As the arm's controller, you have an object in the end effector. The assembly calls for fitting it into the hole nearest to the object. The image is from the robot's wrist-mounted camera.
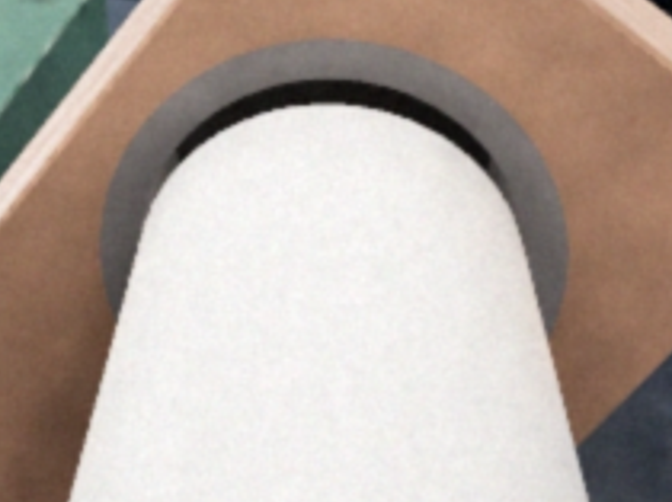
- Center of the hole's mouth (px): (331, 259)
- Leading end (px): (329, 274)
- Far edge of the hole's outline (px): (329, 426)
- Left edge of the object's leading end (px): (139, 269)
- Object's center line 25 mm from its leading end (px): (328, 427)
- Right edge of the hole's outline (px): (526, 265)
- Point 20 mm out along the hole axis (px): (330, 362)
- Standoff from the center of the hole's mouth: 2.5 mm
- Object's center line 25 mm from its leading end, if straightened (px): (328, 415)
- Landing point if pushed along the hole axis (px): (329, 263)
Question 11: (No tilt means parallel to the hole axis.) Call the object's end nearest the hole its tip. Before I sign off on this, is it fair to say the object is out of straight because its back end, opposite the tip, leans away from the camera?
Yes
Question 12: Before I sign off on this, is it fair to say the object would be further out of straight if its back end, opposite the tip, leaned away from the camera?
Yes
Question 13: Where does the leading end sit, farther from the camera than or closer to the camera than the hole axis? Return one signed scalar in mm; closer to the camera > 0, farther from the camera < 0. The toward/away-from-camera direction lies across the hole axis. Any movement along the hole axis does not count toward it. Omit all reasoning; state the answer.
-0.5
